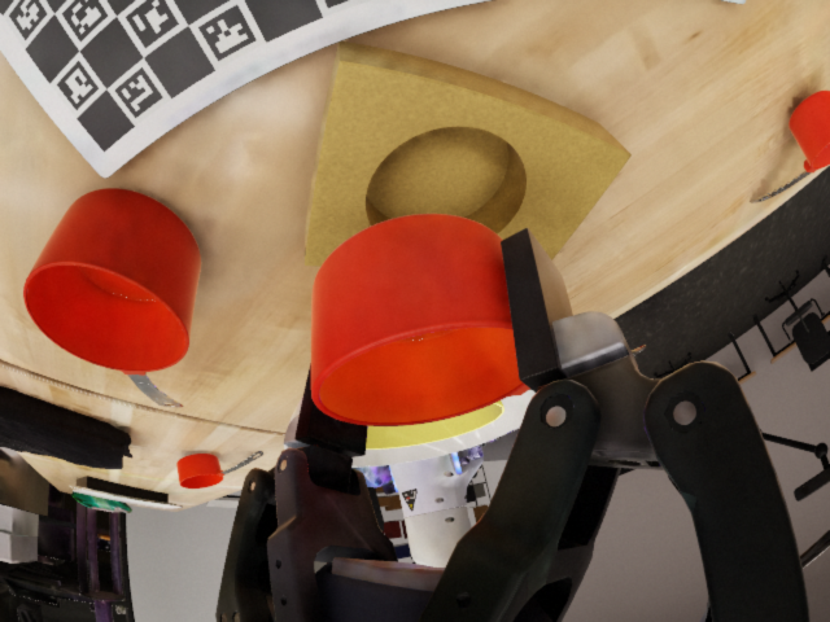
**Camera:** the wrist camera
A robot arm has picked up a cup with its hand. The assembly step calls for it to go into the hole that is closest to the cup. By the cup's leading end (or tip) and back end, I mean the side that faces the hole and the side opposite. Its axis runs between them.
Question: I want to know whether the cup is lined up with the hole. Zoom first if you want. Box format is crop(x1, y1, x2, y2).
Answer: crop(190, 50, 640, 500)
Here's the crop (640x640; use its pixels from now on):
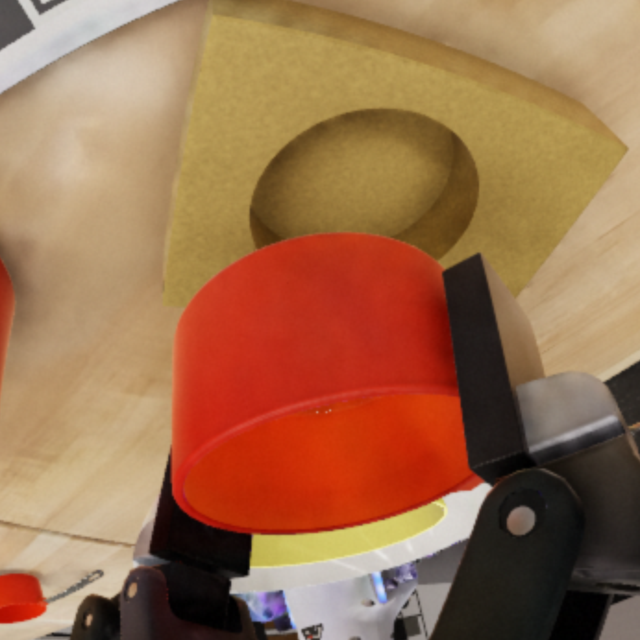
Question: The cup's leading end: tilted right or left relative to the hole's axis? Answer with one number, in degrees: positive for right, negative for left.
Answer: +0.3
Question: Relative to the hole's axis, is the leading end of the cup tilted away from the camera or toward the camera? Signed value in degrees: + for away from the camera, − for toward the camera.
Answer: 0.0
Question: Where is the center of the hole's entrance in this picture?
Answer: (368, 212)
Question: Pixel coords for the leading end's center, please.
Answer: (318, 335)
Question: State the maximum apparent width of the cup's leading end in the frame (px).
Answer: 280 px
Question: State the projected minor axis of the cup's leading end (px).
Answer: 175 px
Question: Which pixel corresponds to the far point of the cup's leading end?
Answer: (346, 400)
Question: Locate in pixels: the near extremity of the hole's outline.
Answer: (343, 113)
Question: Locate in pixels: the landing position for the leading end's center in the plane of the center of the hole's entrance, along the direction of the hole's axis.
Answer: (292, 221)
